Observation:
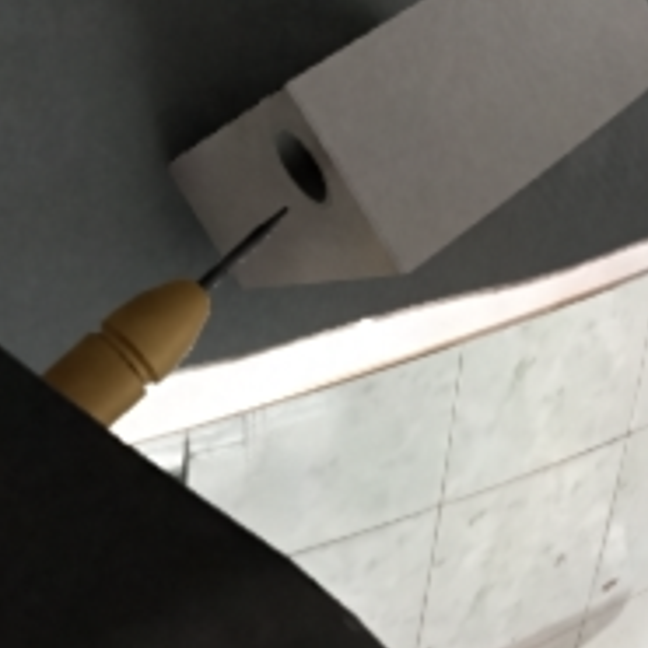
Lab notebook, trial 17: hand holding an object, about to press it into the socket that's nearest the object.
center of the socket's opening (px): (300, 166)
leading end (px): (287, 208)
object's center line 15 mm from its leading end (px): (189, 298)
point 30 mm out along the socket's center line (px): (74, 310)
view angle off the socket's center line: 70 degrees
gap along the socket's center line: 4.9 mm
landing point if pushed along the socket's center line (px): (322, 185)
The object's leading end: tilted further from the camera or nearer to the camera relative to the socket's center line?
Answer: further
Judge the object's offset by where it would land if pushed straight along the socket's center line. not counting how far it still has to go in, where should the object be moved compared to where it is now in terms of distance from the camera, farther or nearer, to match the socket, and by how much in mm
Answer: farther, 2.5 mm
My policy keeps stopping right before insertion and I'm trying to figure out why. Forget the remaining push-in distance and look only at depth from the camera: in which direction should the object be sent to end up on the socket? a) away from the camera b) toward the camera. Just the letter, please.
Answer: a
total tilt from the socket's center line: 10 degrees
